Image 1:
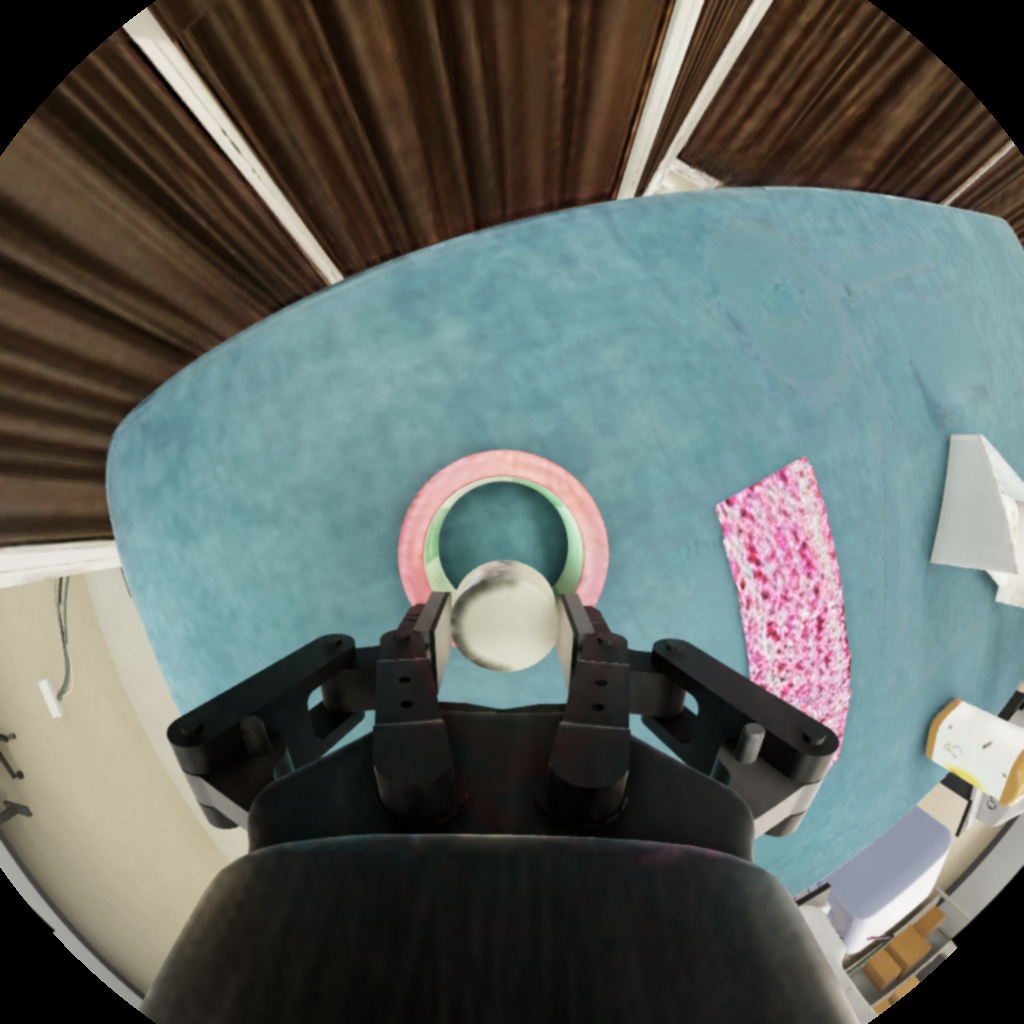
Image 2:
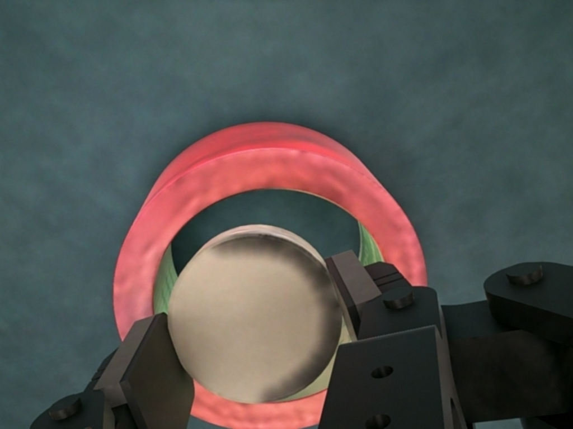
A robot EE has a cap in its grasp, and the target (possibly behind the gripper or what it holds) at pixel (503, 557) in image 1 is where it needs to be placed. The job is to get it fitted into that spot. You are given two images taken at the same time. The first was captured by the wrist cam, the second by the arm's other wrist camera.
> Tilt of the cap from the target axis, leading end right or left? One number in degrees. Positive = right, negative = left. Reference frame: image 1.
1

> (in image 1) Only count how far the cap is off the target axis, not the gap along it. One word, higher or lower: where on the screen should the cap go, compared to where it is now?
higher

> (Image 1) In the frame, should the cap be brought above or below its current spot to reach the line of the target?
Above

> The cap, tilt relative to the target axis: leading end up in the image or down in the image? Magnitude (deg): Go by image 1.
up, 13°

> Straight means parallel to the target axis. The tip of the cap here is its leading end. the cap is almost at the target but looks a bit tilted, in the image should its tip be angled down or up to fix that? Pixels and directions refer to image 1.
its tip should be angled down.
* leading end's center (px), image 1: (504, 606)
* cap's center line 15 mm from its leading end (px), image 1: (504, 624)
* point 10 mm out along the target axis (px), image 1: (503, 560)
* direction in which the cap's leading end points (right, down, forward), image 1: [-0.01, -0.25, 0.97]
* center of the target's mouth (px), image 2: (273, 302)
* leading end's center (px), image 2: (257, 300)
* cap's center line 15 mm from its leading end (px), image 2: (255, 317)
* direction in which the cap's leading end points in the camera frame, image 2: [-0.01, -0.10, 0.99]
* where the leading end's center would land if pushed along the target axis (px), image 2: (255, 259)
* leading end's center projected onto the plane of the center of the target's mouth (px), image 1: (504, 591)
